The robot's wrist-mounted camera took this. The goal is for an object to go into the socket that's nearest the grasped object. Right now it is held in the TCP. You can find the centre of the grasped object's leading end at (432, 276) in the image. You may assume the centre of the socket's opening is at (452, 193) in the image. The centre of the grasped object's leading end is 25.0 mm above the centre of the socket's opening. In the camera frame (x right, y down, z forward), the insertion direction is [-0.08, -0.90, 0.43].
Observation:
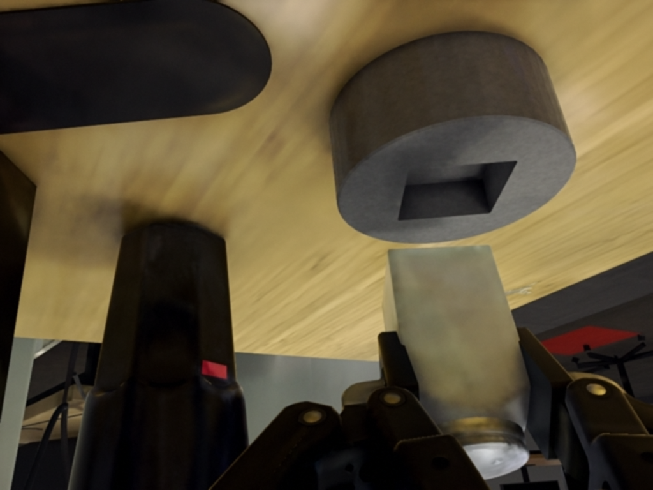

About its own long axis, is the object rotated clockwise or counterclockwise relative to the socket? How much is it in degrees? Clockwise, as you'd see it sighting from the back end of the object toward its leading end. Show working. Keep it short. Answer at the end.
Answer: Across its leading end, its midline runs from (384, 278) to (480, 274)
Matched to the socket, that would run from (384, 279) to (480, 274)
So it's rolled about 1° clockwise
Final answer: 1 deg clockwise

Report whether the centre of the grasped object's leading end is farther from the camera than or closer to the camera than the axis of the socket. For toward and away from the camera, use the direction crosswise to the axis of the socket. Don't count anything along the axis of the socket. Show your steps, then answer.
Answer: Leading end at (432, 276), socket at (452, 193)
Gap along the axis ≈ 25.0 mm
Pushed straight in, it lands at (421, 215)
Its miss has a component of 15.4 px farther from the camera
Scale that way ≈ 1.3 px/mm
Offset = 15.4 / 1.3 = 11.8 mm
Final answer: farther

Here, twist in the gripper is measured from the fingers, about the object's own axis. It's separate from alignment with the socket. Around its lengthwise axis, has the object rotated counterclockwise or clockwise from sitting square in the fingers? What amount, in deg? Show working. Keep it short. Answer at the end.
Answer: Across its leading end, its midline runs from (384, 278) to (480, 274)
Square in the fingers, that would run from (384, 279) to (480, 273)
So it's rolled about 2° clockwise
Final answer: 2 deg clockwise

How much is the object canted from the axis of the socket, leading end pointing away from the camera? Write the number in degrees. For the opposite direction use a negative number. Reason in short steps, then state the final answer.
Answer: If it were straight, the object would be seen about 69° from end-on
It's seen about 54° from end-on
Its back end leans 69 - 54 = 15° closer to the camera, so its leading end points farther from the camera
Final answer: 15

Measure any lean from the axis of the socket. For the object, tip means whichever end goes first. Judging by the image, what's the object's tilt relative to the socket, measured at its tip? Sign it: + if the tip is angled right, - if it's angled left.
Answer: -2°

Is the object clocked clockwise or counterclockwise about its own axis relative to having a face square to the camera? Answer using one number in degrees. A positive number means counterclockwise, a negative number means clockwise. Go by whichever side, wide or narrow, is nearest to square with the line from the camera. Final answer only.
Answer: -14

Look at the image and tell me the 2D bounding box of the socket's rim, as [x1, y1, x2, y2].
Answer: [397, 160, 518, 220]

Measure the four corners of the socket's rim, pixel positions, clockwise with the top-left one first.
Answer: (408, 169), (518, 160), (490, 213), (397, 220)

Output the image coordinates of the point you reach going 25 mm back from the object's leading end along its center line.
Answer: (445, 337)

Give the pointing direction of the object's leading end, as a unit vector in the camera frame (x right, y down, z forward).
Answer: [-0.04, -0.76, 0.65]

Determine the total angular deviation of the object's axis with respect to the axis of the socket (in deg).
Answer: 15
